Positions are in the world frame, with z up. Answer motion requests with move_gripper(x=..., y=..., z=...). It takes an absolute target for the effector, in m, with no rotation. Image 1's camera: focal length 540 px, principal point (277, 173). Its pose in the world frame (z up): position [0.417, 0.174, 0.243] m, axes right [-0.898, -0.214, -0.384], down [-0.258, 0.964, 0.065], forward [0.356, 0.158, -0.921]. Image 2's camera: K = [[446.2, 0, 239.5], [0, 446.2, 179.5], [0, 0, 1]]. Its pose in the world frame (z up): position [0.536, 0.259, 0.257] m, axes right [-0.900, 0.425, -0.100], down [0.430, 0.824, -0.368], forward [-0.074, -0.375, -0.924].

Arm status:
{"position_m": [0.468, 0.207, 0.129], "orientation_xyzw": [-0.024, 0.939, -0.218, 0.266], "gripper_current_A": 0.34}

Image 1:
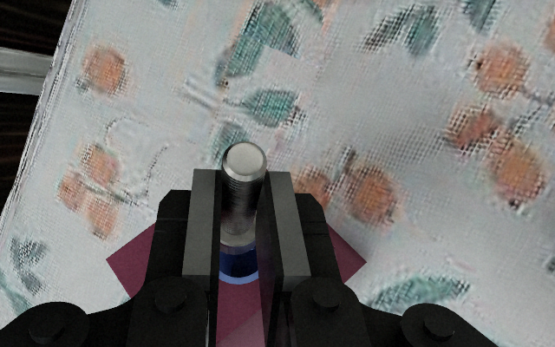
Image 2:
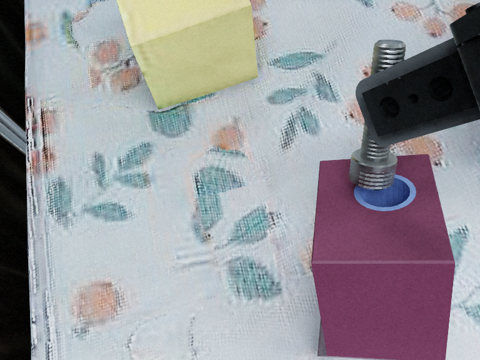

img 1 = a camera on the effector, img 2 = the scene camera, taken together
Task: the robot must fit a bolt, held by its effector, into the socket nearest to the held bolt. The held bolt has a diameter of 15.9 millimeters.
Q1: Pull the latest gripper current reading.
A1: 0.34 A
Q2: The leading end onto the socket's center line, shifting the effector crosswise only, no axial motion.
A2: move_gripper(x=0.465, y=0.211, z=0.131)
